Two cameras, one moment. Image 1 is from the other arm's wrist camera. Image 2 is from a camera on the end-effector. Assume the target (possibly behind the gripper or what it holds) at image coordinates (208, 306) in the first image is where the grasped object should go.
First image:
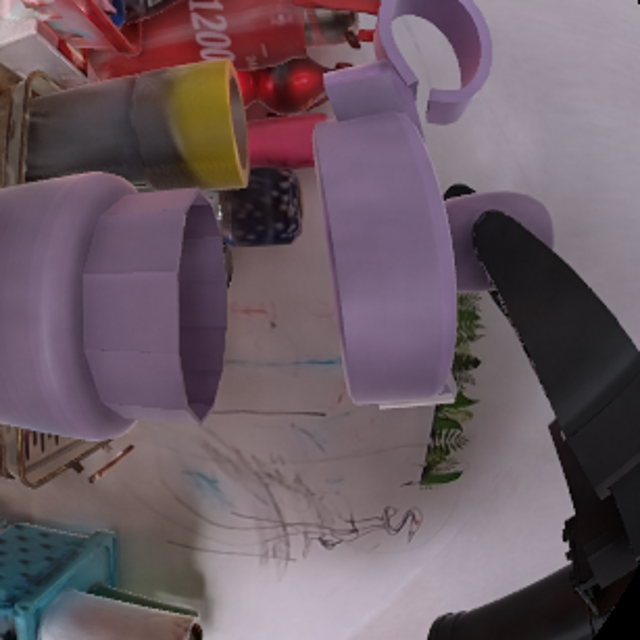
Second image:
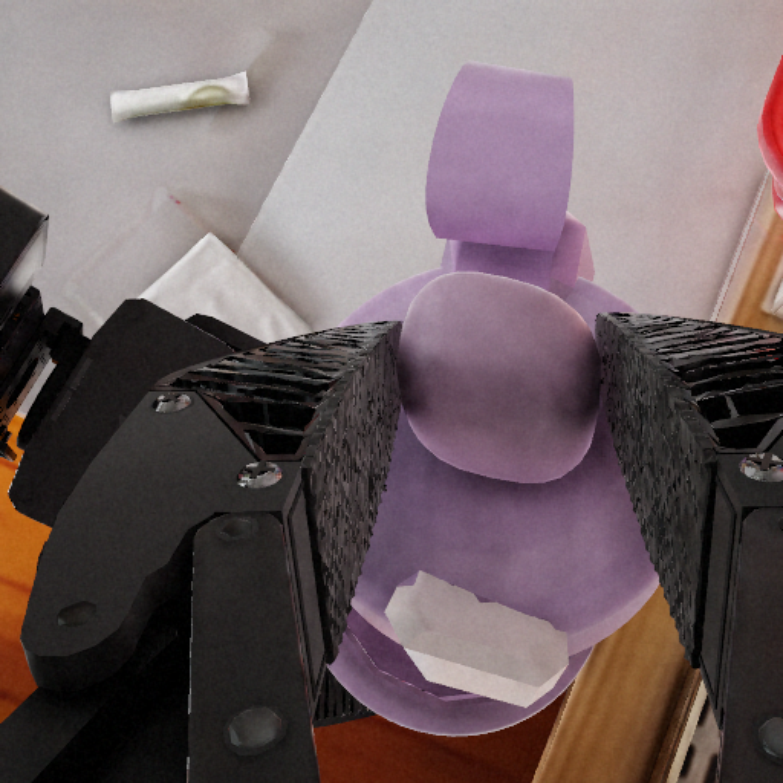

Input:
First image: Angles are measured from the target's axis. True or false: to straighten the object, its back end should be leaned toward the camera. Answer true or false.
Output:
false

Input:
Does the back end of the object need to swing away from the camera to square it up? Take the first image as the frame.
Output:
Yes

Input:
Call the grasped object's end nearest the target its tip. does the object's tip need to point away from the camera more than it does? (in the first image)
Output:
no

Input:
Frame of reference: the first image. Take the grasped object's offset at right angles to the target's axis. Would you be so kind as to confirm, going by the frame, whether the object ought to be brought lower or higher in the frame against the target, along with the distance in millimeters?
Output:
Lower, 12 mm

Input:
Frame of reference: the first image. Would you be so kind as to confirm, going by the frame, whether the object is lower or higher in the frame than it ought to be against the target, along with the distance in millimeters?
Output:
Higher, 12 mm

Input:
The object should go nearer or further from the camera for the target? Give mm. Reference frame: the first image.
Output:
Further, 2 mm.

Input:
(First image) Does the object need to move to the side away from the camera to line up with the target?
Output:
Yes

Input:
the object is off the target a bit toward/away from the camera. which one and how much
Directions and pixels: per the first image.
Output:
toward, 2 mm

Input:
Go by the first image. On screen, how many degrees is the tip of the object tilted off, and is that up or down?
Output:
6°, down
